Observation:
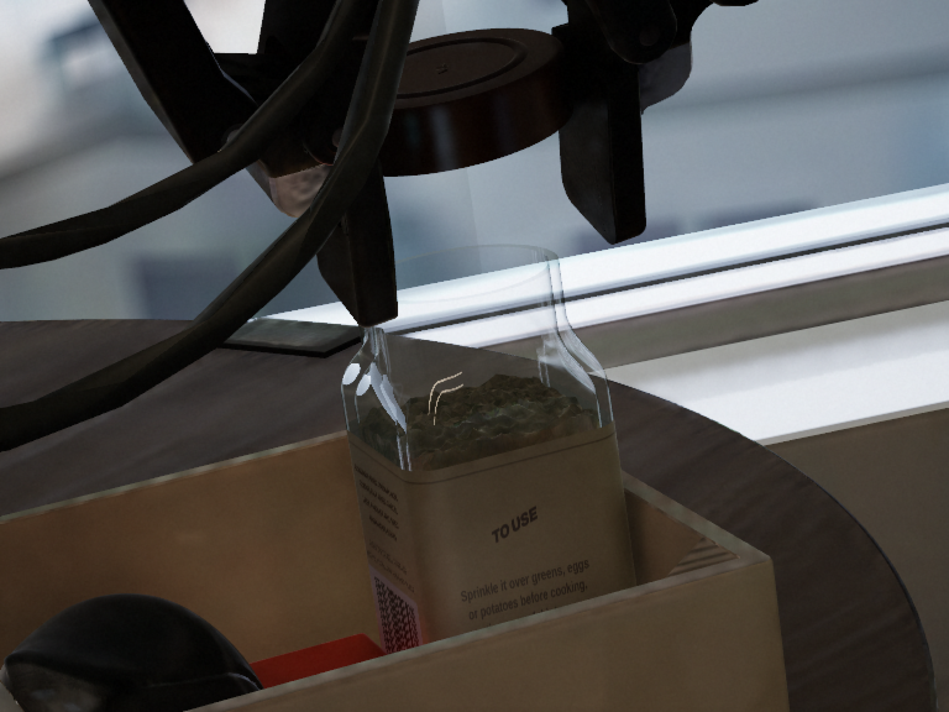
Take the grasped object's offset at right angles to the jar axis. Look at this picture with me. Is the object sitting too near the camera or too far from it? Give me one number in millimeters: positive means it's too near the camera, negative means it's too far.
+4.7 mm
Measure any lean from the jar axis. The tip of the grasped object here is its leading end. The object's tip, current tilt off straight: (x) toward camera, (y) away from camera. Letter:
y
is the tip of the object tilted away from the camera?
yes
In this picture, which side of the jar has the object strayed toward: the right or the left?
It has strayed toward the right.
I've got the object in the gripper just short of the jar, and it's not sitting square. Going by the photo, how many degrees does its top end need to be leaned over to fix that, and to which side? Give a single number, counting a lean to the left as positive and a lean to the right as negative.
-4°
